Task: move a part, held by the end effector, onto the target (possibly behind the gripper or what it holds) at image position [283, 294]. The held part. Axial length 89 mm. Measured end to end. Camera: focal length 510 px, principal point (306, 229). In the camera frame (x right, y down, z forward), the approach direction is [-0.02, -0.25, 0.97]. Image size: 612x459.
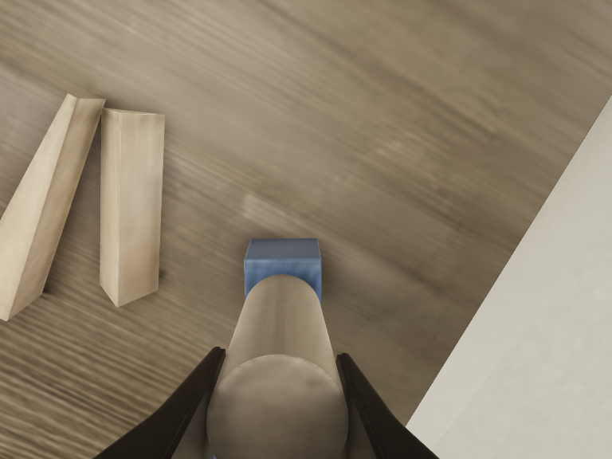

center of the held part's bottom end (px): (282, 312)
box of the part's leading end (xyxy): [243, 274, 320, 349]
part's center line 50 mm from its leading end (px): (280, 358)
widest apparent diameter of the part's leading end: 77 px
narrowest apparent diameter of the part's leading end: 75 px
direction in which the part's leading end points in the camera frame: [-0.04, -0.09, 0.99]
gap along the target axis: 4.1 mm
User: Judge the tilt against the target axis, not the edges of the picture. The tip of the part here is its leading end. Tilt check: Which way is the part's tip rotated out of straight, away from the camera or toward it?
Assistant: The tip is rotated 8.9° away from the camera.
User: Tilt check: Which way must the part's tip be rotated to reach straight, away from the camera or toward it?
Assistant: The tip must be rotated 8.9° toward the camera.
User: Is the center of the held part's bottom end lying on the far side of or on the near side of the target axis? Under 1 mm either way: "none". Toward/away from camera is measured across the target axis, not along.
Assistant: far side
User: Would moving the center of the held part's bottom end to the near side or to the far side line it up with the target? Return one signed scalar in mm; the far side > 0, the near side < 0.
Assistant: -5.5
